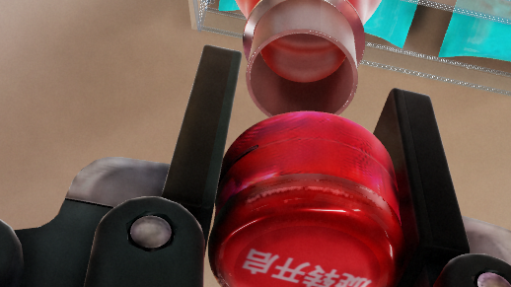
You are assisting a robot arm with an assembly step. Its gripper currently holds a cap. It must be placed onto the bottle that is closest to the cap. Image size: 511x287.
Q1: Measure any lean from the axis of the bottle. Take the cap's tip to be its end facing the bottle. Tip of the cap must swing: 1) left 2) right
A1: 2

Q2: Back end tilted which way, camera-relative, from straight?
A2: Away from the camera.

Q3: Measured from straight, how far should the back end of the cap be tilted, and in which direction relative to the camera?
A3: 5.0°, toward the camera

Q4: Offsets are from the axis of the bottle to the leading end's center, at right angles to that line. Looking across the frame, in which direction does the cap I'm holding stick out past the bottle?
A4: To the right.

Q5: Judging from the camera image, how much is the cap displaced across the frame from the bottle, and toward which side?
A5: 1.8 mm toward the right

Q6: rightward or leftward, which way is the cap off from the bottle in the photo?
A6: rightward

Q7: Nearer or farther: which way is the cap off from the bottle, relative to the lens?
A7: Nearer

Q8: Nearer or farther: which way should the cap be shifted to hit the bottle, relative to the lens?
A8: Farther

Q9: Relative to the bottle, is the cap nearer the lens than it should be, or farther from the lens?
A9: Nearer
